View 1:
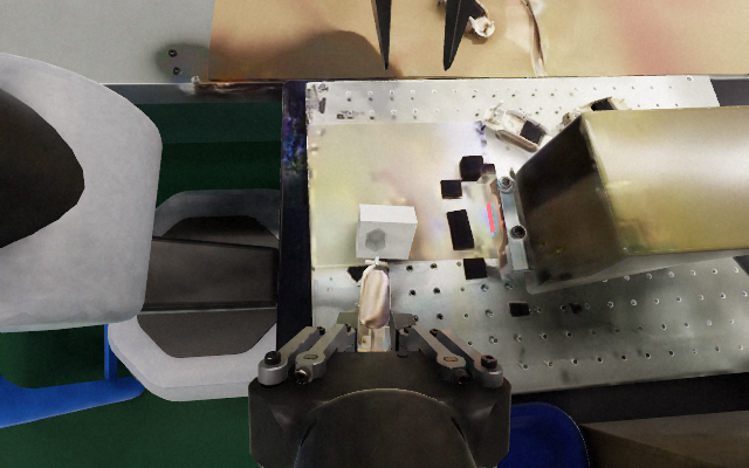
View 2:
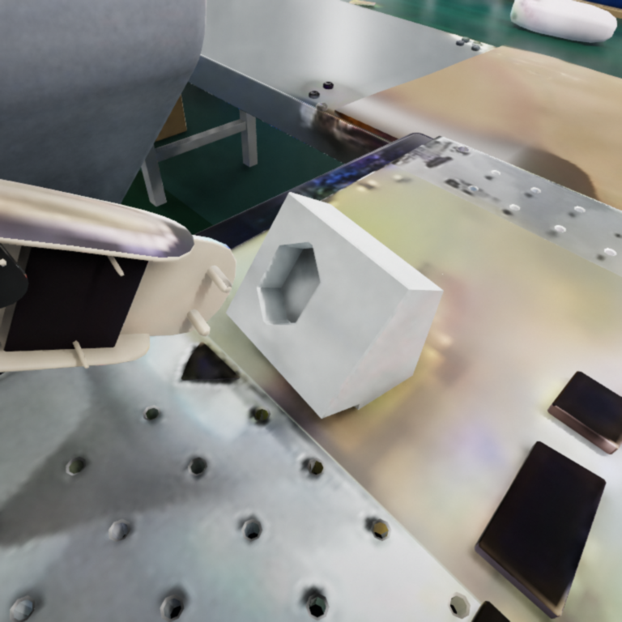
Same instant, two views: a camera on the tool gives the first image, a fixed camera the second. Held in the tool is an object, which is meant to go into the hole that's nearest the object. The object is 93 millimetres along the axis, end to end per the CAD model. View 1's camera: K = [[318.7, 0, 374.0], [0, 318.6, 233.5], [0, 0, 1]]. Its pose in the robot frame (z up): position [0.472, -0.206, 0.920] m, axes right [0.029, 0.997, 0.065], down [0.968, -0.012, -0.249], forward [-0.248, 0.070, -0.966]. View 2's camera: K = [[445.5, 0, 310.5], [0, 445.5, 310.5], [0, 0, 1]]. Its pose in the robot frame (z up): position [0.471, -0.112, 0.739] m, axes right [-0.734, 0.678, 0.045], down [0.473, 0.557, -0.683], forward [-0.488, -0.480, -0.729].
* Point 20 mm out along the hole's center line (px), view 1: (377, 257)

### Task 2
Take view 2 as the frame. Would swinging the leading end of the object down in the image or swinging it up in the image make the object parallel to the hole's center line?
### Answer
Up

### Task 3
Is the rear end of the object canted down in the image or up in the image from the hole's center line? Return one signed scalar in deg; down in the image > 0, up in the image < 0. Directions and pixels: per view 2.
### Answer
-2

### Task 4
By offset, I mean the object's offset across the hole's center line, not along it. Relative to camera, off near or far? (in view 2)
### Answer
Far

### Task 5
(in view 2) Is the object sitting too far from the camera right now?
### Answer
Yes
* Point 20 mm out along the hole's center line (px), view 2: (238, 283)
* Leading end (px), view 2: (227, 291)
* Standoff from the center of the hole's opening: 20 mm

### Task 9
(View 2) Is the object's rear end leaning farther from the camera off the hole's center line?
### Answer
Yes
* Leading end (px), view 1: (375, 260)
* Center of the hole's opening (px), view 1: (376, 240)
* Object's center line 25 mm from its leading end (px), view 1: (374, 284)

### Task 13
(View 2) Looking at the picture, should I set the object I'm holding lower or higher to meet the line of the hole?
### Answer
higher

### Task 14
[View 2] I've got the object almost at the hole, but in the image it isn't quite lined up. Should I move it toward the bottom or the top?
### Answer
top
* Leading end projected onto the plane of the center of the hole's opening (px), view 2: (277, 292)
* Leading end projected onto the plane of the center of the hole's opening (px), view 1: (374, 243)
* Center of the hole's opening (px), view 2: (286, 284)
